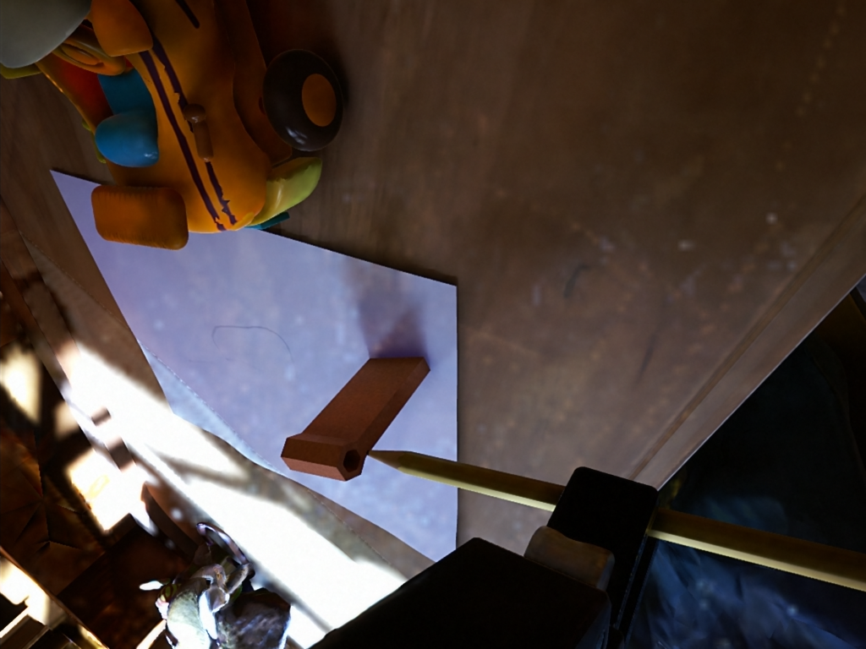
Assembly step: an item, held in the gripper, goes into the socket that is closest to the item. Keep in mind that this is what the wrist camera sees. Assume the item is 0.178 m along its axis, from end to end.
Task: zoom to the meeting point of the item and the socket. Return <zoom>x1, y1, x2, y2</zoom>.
<zoom>320, 400, 430, 510</zoom>
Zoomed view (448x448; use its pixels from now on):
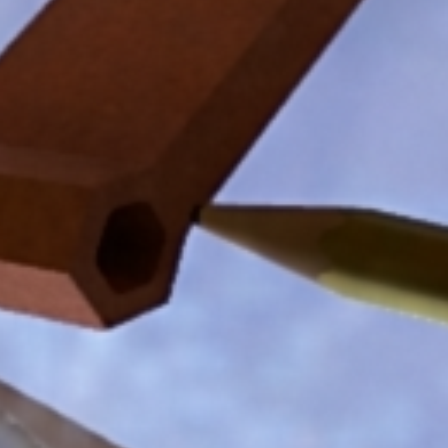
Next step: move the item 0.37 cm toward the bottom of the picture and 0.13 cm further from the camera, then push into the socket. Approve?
No. Tilt the item's back end 3° toward the top of the picture and 9° nearer to the camera, pivoting on its leading end. Then make that move, and guide it straight in.
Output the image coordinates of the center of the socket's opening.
(131, 247)
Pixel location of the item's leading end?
(192, 213)
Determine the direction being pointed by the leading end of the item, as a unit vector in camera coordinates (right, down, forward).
[-0.86, -0.06, 0.51]
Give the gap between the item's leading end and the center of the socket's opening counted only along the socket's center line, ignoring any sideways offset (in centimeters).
0.82
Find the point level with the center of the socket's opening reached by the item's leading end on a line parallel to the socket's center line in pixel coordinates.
(129, 203)
